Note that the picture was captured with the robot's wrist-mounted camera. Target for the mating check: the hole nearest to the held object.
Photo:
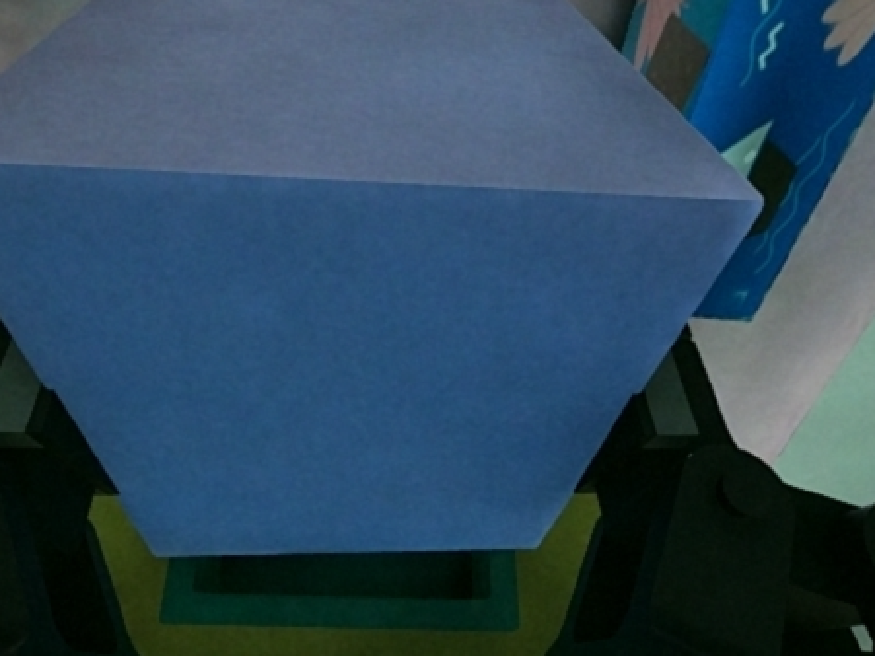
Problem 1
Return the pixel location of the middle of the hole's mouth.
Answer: x=350, y=446

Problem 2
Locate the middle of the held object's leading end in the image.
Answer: x=351, y=400

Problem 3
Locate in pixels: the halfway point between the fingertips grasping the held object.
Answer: x=355, y=253

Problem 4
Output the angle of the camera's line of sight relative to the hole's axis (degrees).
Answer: 16°

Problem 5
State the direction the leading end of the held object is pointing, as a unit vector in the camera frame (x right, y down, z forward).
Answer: [-0.04, 0.66, 0.75]

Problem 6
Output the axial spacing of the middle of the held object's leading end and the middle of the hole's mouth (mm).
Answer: 23.2 mm

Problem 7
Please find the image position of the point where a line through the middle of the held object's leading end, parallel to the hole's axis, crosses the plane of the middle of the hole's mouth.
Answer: x=352, y=432

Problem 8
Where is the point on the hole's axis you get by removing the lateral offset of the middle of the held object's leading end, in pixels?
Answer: x=349, y=417

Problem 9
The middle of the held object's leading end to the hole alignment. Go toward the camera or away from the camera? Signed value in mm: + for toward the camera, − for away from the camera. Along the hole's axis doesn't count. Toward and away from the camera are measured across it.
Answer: 3.8

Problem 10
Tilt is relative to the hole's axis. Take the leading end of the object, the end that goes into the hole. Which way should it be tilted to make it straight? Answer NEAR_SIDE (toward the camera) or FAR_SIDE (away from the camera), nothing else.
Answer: FAR_SIDE

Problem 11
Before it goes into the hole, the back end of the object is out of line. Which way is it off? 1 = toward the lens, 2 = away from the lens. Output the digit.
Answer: 2

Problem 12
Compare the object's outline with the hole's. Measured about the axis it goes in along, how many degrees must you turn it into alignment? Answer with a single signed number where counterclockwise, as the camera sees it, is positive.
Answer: -3 degrees

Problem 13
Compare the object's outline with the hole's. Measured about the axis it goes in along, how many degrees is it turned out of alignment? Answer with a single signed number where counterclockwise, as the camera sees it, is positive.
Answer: +3 degrees

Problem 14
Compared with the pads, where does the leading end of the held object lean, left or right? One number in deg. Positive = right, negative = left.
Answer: 1

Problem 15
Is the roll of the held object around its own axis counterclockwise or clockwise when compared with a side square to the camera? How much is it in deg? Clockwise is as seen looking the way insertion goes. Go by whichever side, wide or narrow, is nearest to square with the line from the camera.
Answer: Clockwise, 2°

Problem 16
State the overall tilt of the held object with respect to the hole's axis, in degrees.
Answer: 18°
